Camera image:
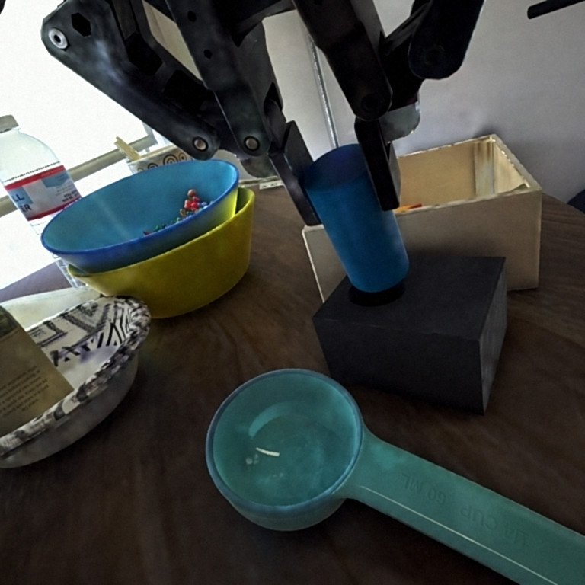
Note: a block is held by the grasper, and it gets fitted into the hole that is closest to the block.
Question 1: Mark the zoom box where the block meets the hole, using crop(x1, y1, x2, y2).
crop(240, 60, 530, 350)
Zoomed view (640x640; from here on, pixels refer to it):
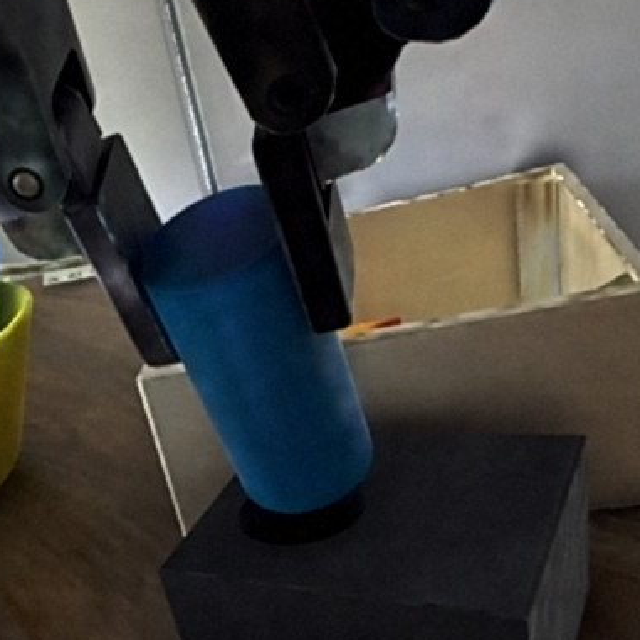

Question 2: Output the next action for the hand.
Tilt the block's top 6.9° right and 16.5° to the far side, pivoting on its lower end. Shift the block 0.3 cm left and 0.3 cm to the far side. Then slide it straight in.
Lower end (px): x=305, y=462
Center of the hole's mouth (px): x=301, y=506
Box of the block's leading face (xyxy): [241, 414, 373, 514]
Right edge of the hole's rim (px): x=367, y=493
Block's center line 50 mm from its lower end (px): x=233, y=280
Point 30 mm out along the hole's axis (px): x=276, y=390
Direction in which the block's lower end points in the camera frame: [0.42, 0.61, 0.67]
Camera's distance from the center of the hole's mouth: 19.6 cm
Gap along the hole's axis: 1.3 cm
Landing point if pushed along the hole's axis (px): x=315, y=511
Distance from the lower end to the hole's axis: 0.4 cm
